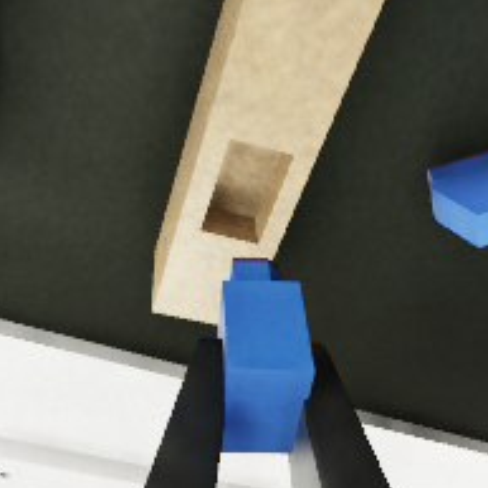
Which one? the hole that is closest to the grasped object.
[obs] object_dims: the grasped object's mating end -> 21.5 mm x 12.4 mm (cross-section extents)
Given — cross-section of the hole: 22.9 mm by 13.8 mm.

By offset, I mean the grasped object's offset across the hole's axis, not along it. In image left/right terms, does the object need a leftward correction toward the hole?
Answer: No
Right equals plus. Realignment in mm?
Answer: 1.0 mm
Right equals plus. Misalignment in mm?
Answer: -1.0 mm
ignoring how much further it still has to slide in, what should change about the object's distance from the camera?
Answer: make it closer
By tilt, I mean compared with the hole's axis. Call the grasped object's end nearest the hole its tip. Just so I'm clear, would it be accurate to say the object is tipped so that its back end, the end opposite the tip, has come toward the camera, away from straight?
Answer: No
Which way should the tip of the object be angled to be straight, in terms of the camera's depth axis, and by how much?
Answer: Away from the camera, 3.2°
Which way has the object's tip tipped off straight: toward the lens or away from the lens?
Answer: Toward the lens, by 3.2°.
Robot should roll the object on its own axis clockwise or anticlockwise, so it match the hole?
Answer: clockwise
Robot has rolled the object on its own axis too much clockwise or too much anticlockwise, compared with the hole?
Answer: anticlockwise
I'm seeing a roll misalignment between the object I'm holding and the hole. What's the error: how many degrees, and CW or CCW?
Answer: 13.2° CCW
